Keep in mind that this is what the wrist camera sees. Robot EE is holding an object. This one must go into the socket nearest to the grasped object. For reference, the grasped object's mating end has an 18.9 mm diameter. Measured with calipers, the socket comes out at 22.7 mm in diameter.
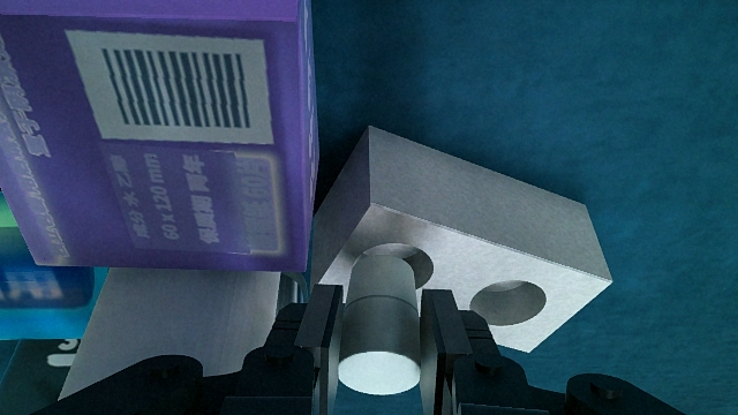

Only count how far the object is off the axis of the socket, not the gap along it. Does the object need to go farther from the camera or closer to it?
Farther from the camera, by 5.4 mm.
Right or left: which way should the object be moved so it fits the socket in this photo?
right
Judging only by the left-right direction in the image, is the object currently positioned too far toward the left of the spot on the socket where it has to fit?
Yes
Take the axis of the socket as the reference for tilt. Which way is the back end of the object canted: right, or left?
It's canted left.
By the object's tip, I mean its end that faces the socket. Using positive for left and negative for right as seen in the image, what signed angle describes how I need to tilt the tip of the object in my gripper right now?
3°
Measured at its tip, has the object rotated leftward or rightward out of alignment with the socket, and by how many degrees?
Rightward, 3°
